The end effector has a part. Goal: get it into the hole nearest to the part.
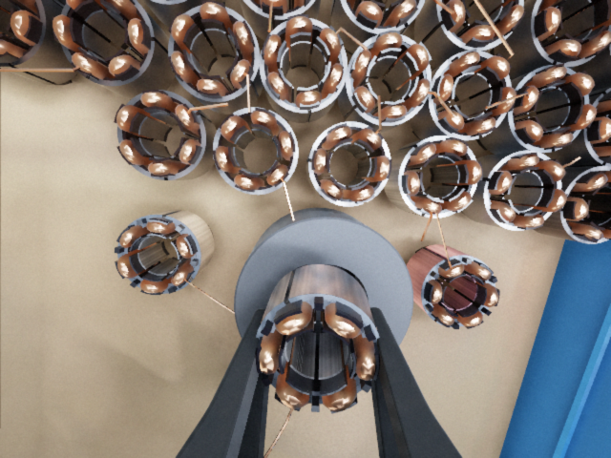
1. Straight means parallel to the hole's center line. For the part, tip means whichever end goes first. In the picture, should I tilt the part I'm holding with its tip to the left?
Yes
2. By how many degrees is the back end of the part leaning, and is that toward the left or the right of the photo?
7°, toward the left.
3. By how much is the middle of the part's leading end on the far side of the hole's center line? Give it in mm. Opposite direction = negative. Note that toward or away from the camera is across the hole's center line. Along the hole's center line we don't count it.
-7.2
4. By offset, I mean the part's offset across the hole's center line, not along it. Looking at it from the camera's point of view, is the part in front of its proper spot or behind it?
front
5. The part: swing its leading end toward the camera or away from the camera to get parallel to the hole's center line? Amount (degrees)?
away, 3°
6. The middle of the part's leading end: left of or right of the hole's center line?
left
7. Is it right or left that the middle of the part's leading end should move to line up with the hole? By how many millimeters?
right, 2.3 mm
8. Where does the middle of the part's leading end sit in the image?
[318, 304]
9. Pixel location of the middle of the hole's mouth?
[325, 306]
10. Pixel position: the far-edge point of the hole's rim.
[334, 346]
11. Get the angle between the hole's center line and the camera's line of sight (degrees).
25°
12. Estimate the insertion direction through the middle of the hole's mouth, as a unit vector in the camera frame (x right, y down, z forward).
[-0.04, -0.17, 0.98]
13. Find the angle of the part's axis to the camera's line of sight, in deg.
28°
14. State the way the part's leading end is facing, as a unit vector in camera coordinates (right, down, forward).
[0.06, -0.24, 0.97]
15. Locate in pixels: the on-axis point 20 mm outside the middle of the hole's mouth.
[331, 330]
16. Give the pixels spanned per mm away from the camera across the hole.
2.2
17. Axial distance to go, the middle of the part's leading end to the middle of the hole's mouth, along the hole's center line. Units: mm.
12.1 mm
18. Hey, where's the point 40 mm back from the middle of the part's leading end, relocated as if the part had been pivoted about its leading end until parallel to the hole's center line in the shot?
[332, 371]
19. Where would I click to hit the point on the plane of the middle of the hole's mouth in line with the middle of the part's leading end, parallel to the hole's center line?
[316, 292]
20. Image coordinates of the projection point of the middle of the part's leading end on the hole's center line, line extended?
[328, 320]
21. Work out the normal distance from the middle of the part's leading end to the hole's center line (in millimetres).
7.5 mm
